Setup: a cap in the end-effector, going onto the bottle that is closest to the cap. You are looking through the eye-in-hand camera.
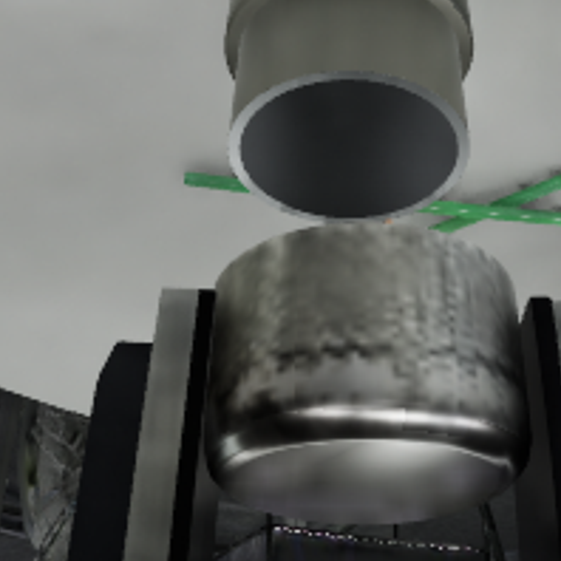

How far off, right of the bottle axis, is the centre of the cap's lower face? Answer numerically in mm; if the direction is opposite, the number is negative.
1.8
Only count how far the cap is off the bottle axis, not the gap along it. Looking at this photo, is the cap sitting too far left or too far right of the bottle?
It's sitting too far right.
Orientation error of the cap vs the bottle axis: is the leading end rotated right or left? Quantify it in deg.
0°
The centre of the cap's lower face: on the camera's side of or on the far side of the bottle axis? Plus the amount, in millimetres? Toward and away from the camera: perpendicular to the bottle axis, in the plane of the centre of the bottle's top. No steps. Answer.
far side, 10.8 mm
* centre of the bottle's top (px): (348, 155)
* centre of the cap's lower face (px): (363, 298)
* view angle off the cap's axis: 59°
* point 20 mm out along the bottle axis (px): (349, 285)
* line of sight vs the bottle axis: 51°
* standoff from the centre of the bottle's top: 15.5 mm
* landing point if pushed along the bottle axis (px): (362, 203)
